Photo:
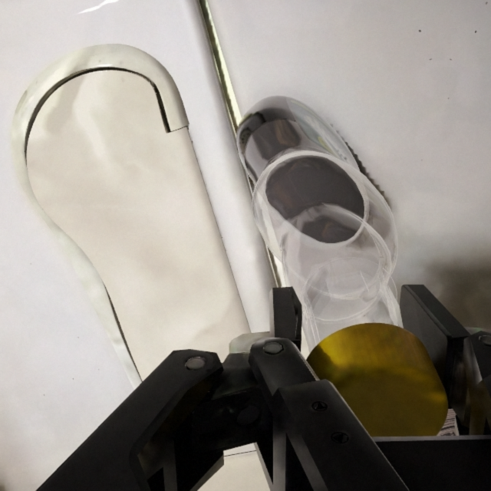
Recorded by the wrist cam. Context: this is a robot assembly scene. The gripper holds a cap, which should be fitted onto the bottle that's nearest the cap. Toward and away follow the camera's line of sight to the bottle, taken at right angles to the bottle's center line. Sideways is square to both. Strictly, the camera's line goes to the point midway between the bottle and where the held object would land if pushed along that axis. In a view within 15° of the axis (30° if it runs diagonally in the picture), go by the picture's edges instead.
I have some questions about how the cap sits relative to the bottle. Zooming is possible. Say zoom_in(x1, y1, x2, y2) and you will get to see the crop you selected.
zoom_in(220, 190, 470, 440)
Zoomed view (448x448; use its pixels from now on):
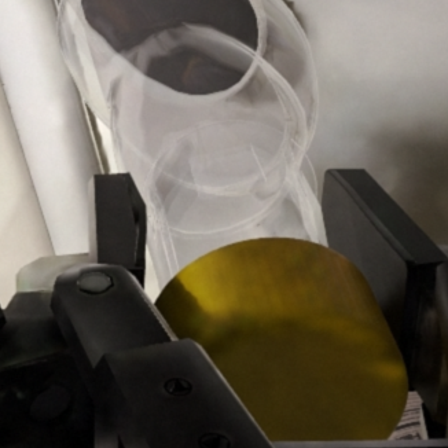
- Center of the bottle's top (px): (247, 253)
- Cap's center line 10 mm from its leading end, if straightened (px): (274, 370)
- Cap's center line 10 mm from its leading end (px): (275, 375)
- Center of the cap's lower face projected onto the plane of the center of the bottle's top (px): (236, 255)
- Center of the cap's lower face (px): (259, 326)
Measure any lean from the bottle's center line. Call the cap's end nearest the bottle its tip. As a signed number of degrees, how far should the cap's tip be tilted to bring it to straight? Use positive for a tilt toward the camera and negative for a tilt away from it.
-5°
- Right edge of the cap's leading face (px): (372, 294)
